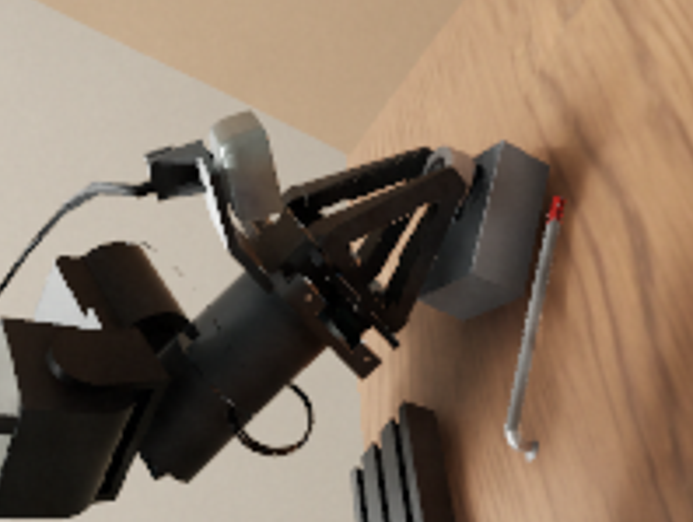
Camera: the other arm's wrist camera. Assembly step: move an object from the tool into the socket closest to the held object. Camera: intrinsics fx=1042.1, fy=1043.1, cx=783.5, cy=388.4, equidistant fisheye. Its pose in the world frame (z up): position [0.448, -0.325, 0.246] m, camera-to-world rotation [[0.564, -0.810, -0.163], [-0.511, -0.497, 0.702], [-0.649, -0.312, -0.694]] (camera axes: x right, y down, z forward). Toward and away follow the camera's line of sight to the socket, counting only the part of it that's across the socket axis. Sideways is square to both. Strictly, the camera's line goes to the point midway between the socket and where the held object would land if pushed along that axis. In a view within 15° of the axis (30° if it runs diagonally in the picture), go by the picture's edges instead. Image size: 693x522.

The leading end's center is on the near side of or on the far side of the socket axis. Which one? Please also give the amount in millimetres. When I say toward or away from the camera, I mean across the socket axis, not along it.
Unclear from this view: probably between 11.0 mm to the near side and 8.0 mm to the far side. A closer look or another angle would help.
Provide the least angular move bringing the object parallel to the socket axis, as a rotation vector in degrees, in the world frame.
[-6, 5, 0]
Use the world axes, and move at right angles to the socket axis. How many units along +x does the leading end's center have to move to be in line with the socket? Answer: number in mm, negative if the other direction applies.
-2.3
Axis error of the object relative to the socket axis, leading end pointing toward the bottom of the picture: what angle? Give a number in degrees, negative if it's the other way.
-6
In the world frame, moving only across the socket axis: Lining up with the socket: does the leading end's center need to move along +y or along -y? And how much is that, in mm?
Can't tell exactly from this view: somewhere between 11.0 mm -y and 6.0 mm +y. I'd look again from closer, or from another side.
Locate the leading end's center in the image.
(457, 181)
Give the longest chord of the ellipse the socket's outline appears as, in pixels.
62 px
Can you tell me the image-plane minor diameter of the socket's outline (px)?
24 px
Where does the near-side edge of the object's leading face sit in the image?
(470, 187)
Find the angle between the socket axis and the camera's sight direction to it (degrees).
66 degrees
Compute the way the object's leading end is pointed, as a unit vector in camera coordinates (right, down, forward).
[0.64, 0.19, 0.75]
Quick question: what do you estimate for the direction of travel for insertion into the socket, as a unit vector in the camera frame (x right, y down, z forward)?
[0.65, 0.31, 0.69]
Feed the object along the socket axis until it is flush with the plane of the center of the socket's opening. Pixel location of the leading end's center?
(468, 187)
